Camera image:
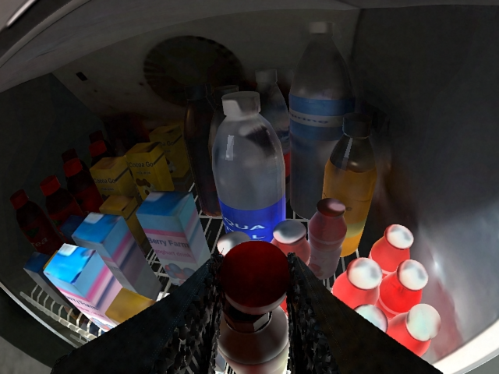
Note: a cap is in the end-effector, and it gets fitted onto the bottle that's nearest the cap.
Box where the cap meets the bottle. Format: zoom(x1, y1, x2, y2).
zoom(190, 220, 330, 360)
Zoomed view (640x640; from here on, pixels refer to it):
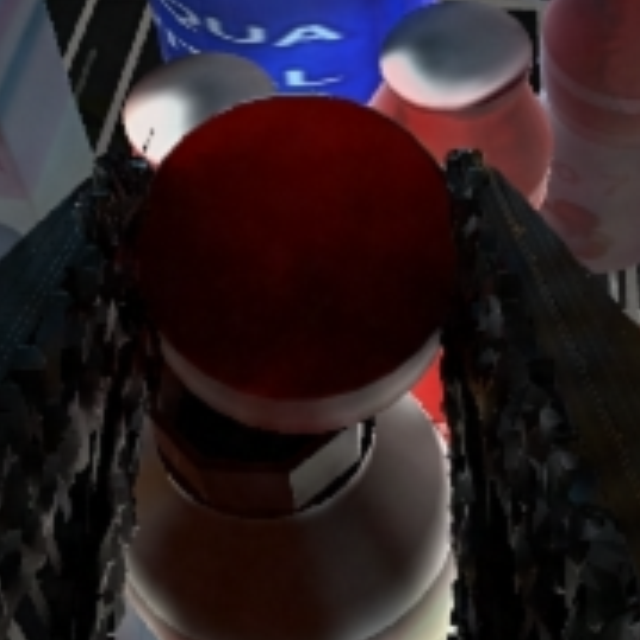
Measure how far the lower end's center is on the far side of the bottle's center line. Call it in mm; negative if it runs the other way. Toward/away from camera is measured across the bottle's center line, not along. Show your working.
Lower end at x=301, y=282, bottle at x=252, y=376
Gap along the axis ≈ 15.9 mm
Pushed straight on, it lands at x=311, y=357
Its miss has a component of 9.3 px further from the camera
Scale that way ≈ 7.68 px/mm
Offset = 9.3 / 7.68 = 1.2 mm
Final answer: 1.2
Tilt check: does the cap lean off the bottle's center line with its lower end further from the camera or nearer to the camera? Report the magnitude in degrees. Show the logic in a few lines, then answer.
If it were straight, the cap would be seen about 33° from end-on
It's seen about 14° from end-on
Its rear end leans 33 - 14 = 19° nearer to the camera, so its lower end points further from the camera
Final answer: 19° further
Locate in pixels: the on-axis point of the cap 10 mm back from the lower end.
x=299, y=255
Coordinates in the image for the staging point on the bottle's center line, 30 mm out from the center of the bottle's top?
x=217, y=222
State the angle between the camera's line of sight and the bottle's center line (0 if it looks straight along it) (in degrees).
28
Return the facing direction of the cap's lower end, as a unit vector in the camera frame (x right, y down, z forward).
[0.04, 0.61, 0.79]
